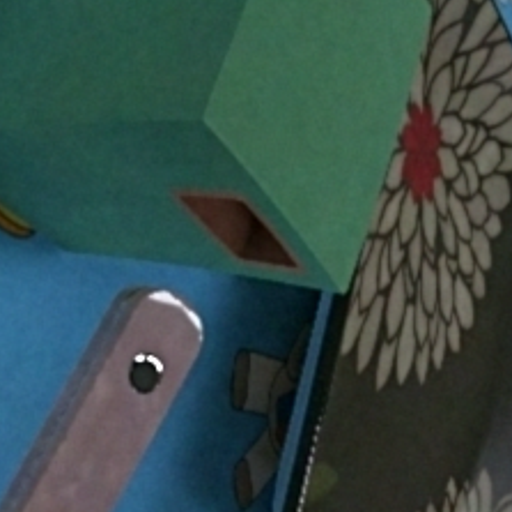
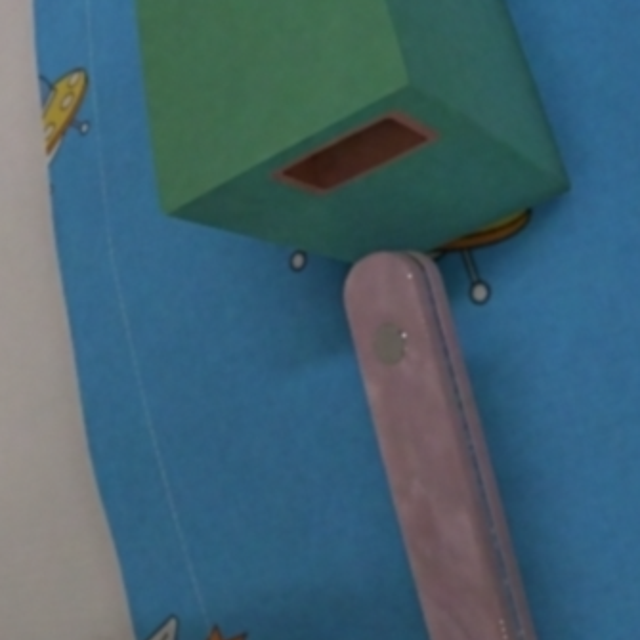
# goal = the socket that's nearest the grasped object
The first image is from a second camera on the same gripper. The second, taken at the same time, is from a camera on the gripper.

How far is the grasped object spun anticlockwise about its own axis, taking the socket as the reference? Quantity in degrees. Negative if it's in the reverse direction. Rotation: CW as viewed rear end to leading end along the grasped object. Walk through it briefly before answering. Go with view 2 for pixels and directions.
Across its leading end, its midline runs from (359, 264) to (407, 243)
Matched to the socket, that would run from (355, 264) to (411, 243)
So it's rolled about 13° anticlockwise
So: 13

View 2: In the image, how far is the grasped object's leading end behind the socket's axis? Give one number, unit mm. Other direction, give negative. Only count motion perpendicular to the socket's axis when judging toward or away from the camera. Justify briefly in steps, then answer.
View 2: leading end at (382, 254), socket at (354, 155)
View 1: leading end at (172, 295), socket at (240, 231)
Let g be the gap along the axis, d the offset away from view 2's camera, and s the offset to the right in view 2
s ≈ 0.4 mm
In view 2 it looks 13.5 mm out along the axis: 0.91 g + 0.42 d = 13.5
In view 1 it looks -5.4 mm across the axis (right is positive): -0.98 d + 0.17 s = -5.4
Solving: g = 12.3 mm, d = 5.6 mm
So: 5.6

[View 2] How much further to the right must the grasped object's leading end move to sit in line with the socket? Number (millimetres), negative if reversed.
-0.4

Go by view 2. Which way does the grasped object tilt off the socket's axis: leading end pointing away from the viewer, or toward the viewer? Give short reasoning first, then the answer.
If it were straight, the grasped object would be seen about 72° from end-on
It's seen about 78° from end-on
Its rear end leans 78 - 72 = 6° away from the viewer, so its leading end points toward the viewer
So: Toward
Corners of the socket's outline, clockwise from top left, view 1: (175, 194), (243, 200), (301, 269), (237, 258)
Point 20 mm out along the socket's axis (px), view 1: (190, 359)
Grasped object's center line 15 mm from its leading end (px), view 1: (121, 389)
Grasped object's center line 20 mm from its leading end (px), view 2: (420, 402)
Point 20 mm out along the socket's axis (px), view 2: (391, 300)
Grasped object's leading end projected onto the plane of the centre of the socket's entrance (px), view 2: (361, 171)
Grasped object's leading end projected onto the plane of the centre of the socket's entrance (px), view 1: (202, 219)
